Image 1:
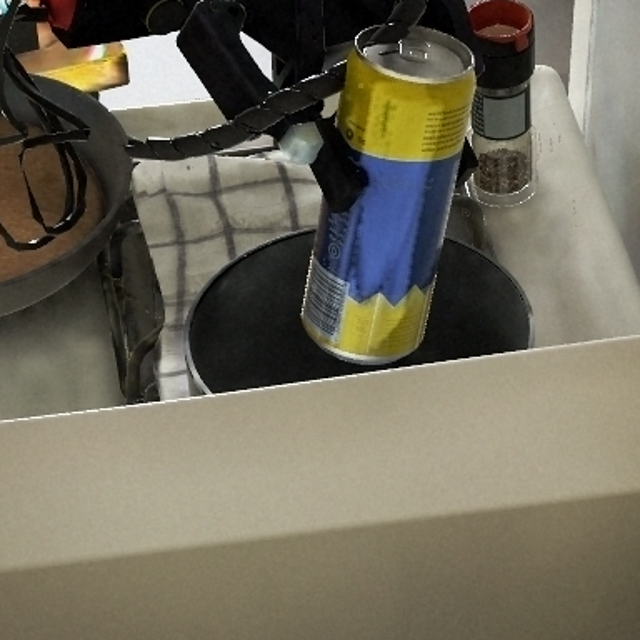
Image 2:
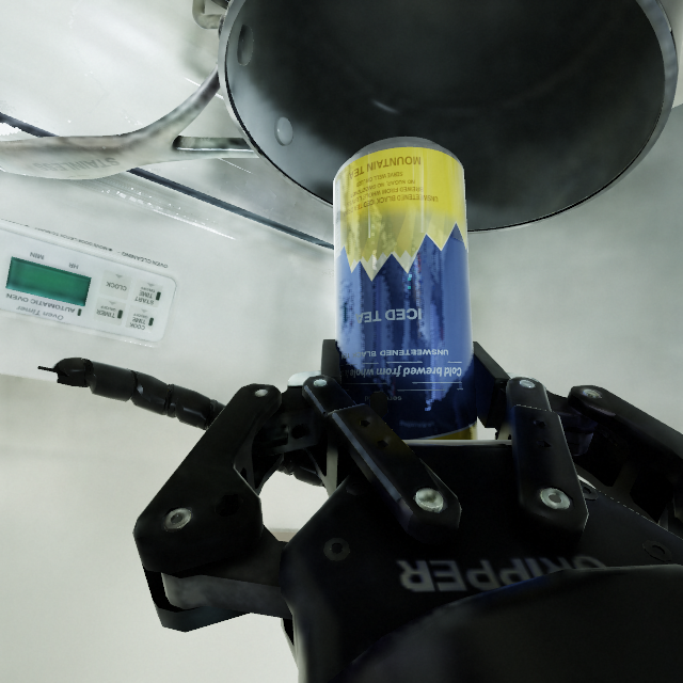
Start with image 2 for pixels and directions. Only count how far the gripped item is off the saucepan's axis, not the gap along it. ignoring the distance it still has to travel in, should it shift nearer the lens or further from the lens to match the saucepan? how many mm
nearer the lens, 10.0 mm

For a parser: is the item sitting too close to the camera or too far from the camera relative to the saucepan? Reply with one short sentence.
It is too far from the camera.

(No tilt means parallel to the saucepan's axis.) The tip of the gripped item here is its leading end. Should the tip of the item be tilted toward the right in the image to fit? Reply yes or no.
yes

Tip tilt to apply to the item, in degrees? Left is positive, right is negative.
-13°

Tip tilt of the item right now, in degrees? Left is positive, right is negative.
+13°

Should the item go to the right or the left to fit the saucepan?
It should go to the right.

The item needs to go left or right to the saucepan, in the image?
Right

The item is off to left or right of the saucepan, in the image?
Left
